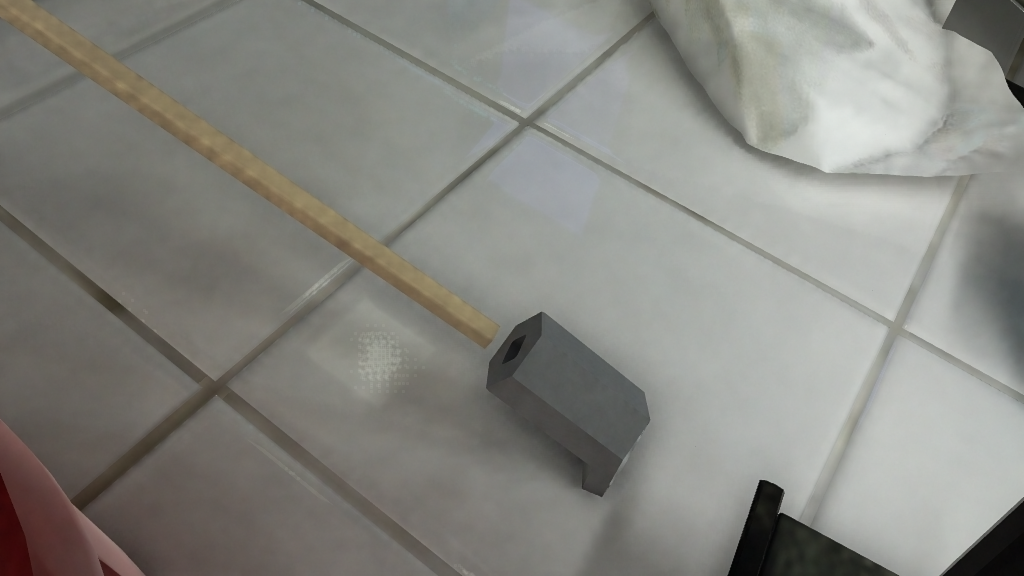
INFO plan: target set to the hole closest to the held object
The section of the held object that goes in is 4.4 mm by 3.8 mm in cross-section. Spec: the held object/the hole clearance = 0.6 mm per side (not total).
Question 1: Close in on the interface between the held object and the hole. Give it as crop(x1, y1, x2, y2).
crop(360, 220, 570, 430)
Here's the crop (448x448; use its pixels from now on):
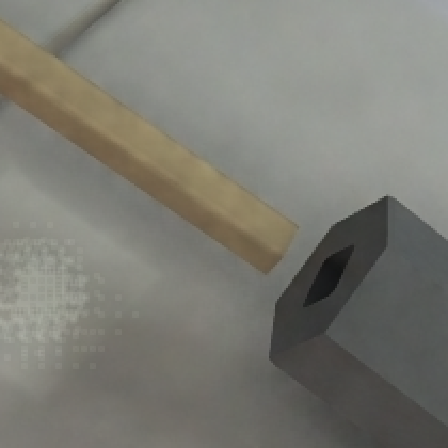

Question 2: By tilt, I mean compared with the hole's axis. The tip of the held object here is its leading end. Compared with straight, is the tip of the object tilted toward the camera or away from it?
The tip is tilted 9° toward the camera.

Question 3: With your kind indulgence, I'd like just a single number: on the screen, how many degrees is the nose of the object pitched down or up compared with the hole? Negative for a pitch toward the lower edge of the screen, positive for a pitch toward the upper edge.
+3°

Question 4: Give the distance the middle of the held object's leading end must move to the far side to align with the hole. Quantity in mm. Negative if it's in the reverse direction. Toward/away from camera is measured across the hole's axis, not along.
-9
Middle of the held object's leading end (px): (282, 250)
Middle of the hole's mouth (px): (328, 275)
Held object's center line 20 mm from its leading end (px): (94, 121)
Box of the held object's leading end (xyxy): [263, 223, 301, 277]
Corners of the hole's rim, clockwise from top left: (324, 258), (357, 241), (333, 294), (300, 310)
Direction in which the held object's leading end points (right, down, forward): [0.81, 0.57, 0.13]
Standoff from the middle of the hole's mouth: 2 mm
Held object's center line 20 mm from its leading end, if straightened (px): (103, 113)
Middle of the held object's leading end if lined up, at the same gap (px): (312, 263)
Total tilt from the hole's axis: 9°
